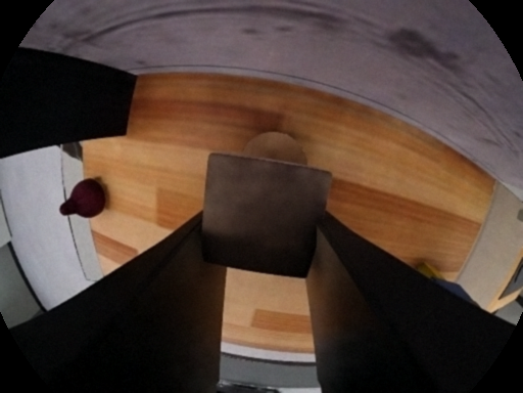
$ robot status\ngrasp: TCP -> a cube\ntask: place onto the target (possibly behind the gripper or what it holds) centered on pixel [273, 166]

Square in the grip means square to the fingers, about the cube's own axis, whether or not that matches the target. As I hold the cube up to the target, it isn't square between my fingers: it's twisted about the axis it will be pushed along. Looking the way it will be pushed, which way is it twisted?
Clockwise
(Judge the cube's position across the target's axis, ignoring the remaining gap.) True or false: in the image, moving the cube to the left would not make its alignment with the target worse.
False
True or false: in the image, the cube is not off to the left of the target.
False
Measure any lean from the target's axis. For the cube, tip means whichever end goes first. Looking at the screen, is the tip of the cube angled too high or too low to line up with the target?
Too low
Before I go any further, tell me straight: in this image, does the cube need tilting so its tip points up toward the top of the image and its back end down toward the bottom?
Yes
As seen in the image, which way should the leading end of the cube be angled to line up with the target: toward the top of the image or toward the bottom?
top
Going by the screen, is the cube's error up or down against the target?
The error is down on the screen.
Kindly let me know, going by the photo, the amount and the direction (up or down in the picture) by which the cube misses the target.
Down, 7.9 mm
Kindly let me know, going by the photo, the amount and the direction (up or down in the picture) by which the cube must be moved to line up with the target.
Up, 7.9 mm
